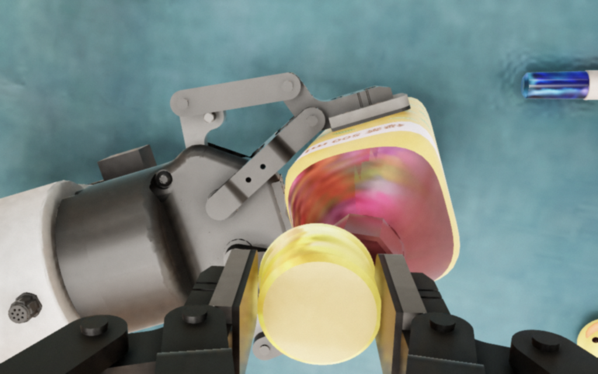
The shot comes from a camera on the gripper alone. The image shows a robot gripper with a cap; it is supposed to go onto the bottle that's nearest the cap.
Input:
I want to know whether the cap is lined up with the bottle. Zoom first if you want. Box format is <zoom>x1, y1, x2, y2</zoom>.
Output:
<zoom>180, 134, 420, 374</zoom>
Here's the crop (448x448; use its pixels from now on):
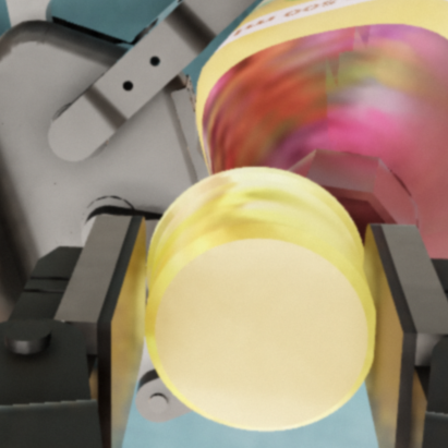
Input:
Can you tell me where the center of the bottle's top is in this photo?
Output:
(328, 264)
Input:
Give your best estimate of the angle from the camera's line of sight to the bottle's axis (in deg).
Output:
23 deg
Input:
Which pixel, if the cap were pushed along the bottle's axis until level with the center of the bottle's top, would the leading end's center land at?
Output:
(262, 251)
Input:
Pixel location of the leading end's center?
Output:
(256, 267)
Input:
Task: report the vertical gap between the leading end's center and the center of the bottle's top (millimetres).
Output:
6.4 mm
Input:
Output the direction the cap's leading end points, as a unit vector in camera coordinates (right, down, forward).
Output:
[0.02, -0.25, 0.97]
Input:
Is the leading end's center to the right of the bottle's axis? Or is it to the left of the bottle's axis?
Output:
Left
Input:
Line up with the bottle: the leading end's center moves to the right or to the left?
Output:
Right
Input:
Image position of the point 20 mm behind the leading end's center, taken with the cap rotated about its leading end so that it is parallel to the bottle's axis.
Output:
(233, 324)
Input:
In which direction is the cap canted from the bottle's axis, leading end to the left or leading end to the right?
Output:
Left
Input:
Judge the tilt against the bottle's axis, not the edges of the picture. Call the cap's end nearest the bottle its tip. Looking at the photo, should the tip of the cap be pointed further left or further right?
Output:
It should be pointed further right.
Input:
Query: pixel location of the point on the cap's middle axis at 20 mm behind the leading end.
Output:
(257, 326)
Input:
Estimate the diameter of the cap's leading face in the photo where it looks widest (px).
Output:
217 px
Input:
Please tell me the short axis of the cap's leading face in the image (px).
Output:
197 px
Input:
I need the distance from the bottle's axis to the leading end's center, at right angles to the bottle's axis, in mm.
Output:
10.6 mm
